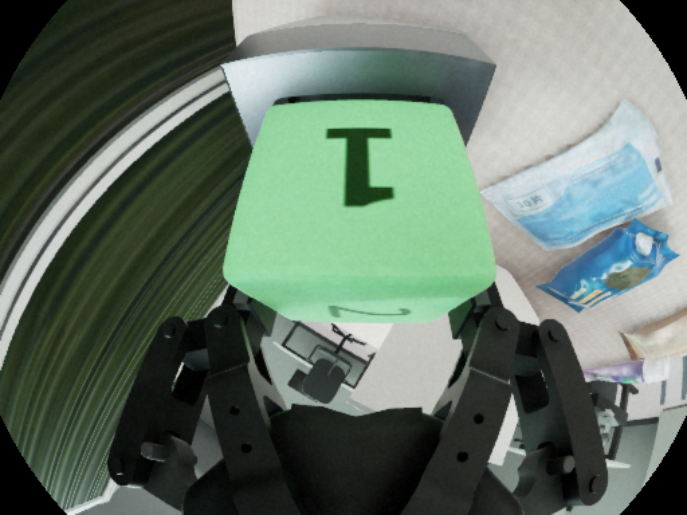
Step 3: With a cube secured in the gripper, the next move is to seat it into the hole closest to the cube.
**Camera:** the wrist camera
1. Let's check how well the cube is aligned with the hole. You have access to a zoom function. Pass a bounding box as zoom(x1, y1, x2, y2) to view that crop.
zoom(190, 40, 560, 410)
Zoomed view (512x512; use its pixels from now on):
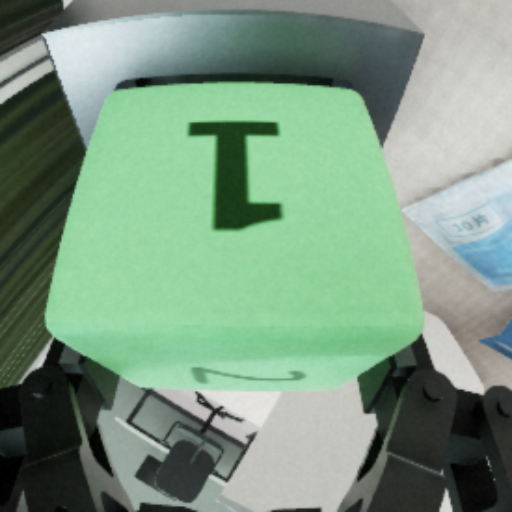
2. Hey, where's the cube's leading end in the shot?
(237, 164)
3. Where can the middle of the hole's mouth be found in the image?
(238, 160)
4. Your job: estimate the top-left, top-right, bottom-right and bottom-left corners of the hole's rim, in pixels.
(111, 81), (365, 82), (320, 222), (151, 222)
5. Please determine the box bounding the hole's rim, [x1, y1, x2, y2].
[111, 81, 365, 222]
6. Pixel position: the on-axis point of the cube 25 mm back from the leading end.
(238, 223)
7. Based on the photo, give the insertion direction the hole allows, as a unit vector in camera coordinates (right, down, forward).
[0.01, -0.91, 0.41]
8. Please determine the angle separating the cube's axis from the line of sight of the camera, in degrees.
47
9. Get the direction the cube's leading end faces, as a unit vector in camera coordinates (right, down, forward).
[0.03, -0.93, 0.37]
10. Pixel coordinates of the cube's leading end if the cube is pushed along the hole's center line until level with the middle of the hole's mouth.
(237, 154)
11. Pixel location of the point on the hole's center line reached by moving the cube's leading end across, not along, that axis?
(238, 170)
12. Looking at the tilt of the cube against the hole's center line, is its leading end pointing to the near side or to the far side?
near side
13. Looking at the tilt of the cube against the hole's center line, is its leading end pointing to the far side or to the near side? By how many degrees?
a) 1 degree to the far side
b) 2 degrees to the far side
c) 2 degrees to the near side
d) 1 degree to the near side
c
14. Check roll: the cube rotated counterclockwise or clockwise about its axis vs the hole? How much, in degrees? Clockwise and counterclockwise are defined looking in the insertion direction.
1 degree counterclockwise
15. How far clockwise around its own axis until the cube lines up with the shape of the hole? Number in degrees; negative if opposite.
+1
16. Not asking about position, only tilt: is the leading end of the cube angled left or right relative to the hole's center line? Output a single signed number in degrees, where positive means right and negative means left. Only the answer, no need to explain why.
+1
